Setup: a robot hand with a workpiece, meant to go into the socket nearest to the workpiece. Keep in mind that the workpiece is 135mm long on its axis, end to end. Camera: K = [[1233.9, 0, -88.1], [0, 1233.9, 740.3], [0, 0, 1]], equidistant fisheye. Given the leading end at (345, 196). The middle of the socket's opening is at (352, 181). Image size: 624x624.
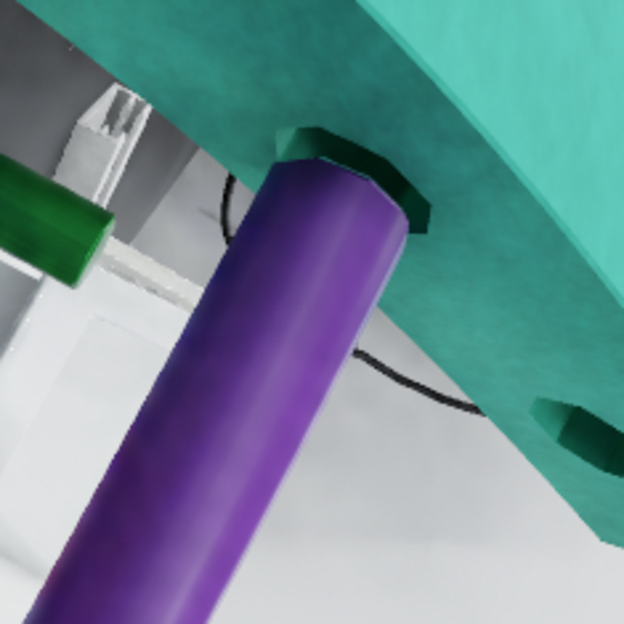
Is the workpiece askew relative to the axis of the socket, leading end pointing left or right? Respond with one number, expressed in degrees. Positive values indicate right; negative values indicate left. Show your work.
Leading end at (345, 196)
50 mm back along its center line: (162, 541)
If it were straight, that would be at (146, 535)
The difference has a component of 15.7 px right
At about 8.54 px/mm, that's 15.7 / 8.54 = 1.8 mm
Its rear end leans asin(1.8 / 50) = 2° that way, so its leading end points left
Answer: -2
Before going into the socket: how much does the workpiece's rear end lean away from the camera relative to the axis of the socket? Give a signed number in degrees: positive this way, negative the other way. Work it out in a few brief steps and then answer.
If it were straight, the workpiece would be seen about 67° from end-on
It's seen about 64° from end-on
Its rear end leans 67 - 64 = 3° towards the camera, so its leading end points away from the camera
Answer: -3
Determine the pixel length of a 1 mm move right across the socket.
8.1
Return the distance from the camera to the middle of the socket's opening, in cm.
16.0 cm
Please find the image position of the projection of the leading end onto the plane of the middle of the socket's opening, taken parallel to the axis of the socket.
(353, 181)
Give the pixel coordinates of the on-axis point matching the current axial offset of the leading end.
(343, 196)
